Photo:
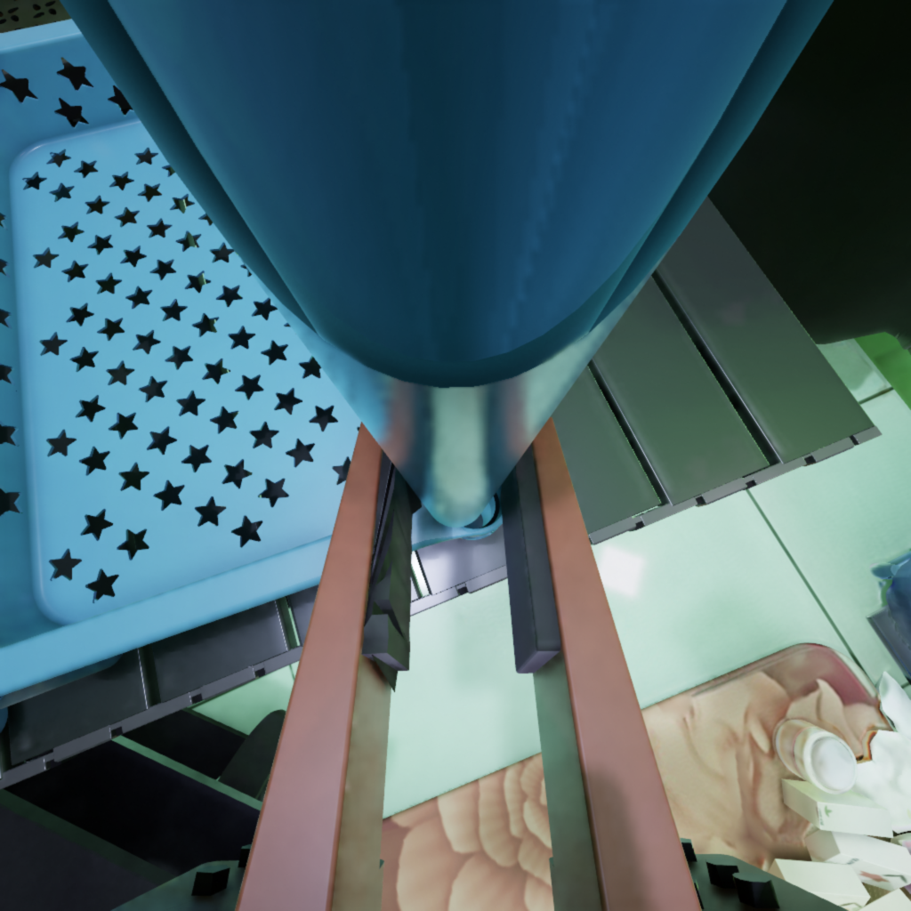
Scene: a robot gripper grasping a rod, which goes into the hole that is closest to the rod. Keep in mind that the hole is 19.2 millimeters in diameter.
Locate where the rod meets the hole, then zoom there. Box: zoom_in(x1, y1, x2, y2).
zoom_in(350, 390, 540, 580)
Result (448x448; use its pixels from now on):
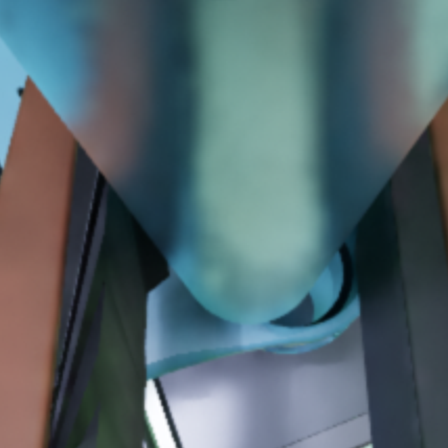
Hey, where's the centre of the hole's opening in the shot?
(293, 251)
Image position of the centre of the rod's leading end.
(249, 254)
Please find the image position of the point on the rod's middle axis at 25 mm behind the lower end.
(249, 218)
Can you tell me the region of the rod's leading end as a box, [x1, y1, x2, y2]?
[180, 187, 318, 324]
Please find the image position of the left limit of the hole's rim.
(218, 251)
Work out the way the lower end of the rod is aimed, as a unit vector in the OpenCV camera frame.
[0.00, 0.25, 0.97]
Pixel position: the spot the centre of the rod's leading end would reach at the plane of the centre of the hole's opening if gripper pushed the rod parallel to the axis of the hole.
(249, 257)
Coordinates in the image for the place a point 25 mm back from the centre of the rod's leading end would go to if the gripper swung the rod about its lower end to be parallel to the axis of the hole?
(250, 213)
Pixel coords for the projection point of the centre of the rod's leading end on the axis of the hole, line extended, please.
(294, 248)
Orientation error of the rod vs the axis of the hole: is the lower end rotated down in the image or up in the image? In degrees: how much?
1° up
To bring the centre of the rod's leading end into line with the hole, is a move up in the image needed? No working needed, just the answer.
Yes
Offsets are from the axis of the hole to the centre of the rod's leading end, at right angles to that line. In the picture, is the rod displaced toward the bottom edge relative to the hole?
Yes
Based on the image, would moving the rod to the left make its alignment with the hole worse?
Yes
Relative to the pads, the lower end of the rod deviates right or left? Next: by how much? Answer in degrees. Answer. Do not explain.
1° left
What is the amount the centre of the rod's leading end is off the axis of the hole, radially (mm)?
5.8
